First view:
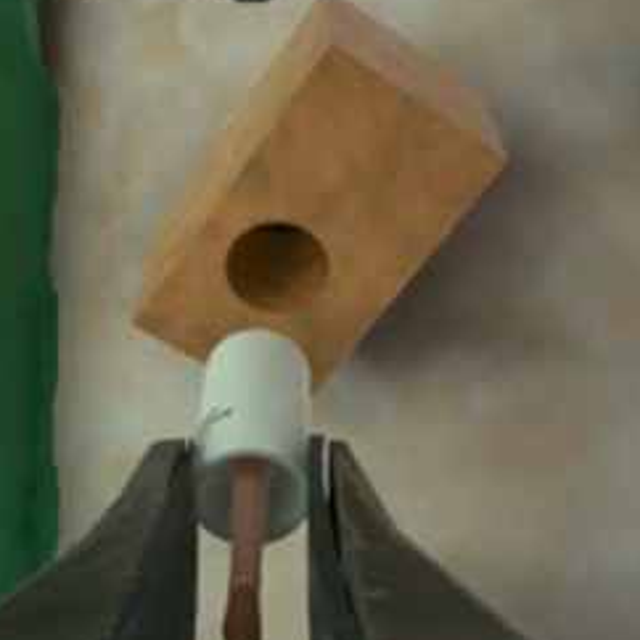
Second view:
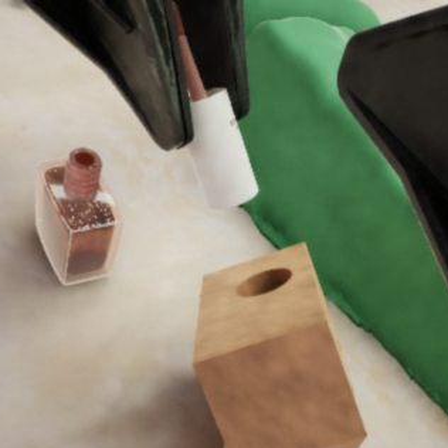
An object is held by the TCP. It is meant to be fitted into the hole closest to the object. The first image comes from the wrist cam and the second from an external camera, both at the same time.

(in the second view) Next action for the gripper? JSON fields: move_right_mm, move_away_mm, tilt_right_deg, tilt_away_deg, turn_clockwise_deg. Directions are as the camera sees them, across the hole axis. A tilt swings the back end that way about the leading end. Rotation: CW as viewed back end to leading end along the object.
{"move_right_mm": -0.2, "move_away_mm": -5.2, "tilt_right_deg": -2, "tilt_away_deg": 3, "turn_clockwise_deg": 0}
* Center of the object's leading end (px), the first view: (257, 372)
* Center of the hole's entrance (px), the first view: (277, 268)
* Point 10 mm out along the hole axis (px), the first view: (276, 298)
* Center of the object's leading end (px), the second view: (233, 200)
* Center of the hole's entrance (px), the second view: (263, 282)
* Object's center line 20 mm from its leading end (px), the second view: (211, 134)
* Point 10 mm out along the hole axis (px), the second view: (251, 251)
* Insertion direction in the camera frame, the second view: [0.34, 0.90, 0.27]
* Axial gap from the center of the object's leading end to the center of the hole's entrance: 24.8 mm
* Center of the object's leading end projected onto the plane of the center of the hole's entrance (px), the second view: (261, 276)
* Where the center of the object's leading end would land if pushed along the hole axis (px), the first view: (261, 291)
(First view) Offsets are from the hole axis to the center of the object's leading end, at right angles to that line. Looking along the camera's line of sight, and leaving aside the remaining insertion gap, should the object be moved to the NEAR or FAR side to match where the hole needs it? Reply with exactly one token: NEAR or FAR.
NEAR
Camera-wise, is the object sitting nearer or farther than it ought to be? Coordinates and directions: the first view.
farther
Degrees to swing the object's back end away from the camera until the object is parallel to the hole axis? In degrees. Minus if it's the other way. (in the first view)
3
